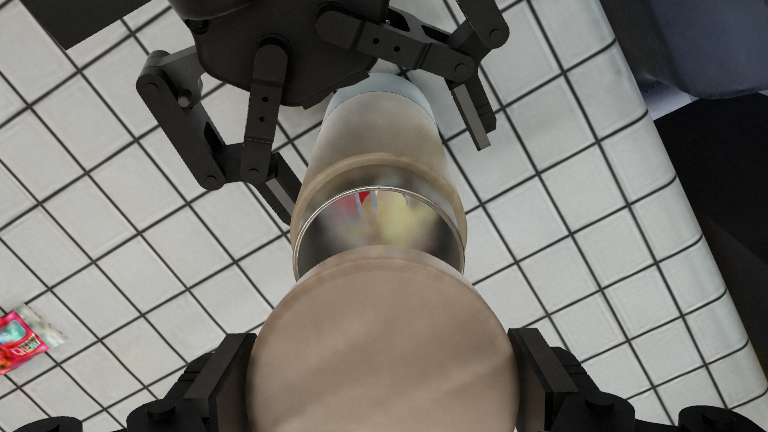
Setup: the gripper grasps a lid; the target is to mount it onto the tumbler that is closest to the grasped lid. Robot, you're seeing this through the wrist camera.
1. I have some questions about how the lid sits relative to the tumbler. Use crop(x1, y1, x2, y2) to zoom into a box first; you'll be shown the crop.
crop(240, 72, 600, 432)
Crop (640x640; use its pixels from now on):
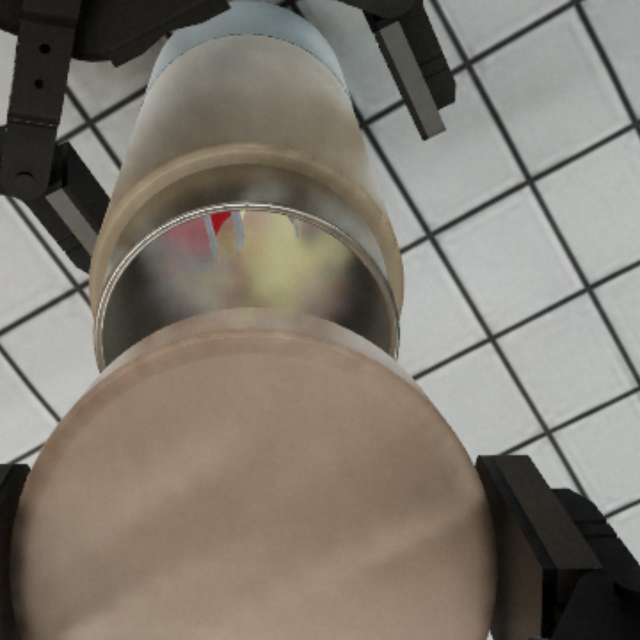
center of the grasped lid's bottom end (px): [254, 514]
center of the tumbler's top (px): [246, 344]
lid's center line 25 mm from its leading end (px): [253, 575]
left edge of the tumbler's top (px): [91, 345]
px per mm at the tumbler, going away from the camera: 4.8
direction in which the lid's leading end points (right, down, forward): [0.01, -0.07, 1.00]
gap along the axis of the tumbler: 40 mm
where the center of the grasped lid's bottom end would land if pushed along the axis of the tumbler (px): [253, 379]
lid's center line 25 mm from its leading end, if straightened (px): [255, 635]
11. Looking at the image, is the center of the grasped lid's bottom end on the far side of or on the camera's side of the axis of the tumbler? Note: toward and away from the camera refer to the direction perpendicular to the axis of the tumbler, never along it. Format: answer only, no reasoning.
far side
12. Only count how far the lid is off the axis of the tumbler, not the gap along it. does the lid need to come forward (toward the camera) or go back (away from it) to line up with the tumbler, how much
forward, 7 mm
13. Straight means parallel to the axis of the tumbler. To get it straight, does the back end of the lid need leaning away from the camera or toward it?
Away from the camera
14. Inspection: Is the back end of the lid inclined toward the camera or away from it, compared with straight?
The back end is inclined 20° toward the camera.
